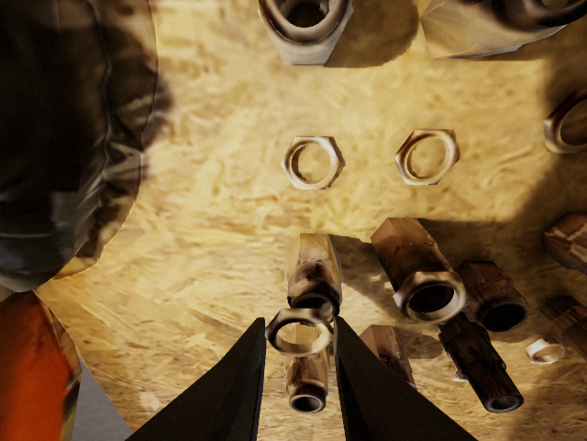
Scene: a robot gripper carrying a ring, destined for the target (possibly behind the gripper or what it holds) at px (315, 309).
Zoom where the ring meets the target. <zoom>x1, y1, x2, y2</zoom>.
<zoom>260, 260, 380, 380</zoom>
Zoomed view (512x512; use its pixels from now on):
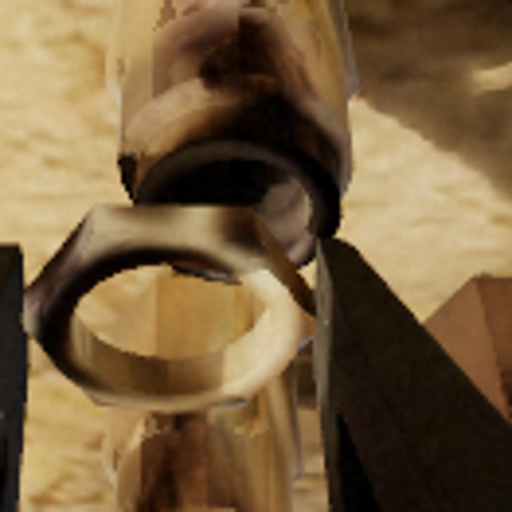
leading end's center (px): [170, 296]
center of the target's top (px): [237, 212]
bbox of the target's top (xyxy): [132, 133, 342, 284]
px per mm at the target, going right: 9.9
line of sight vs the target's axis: 47°
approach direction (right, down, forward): [0.04, -0.46, 0.89]
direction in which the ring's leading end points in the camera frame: [0.01, -0.49, 0.87]
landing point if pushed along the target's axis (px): [171, 241]
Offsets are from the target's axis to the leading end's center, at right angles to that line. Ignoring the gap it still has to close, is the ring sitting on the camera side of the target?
No
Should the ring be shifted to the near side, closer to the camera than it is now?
Yes
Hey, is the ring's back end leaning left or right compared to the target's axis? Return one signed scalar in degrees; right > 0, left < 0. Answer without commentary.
2
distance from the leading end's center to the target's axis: 8.0 mm
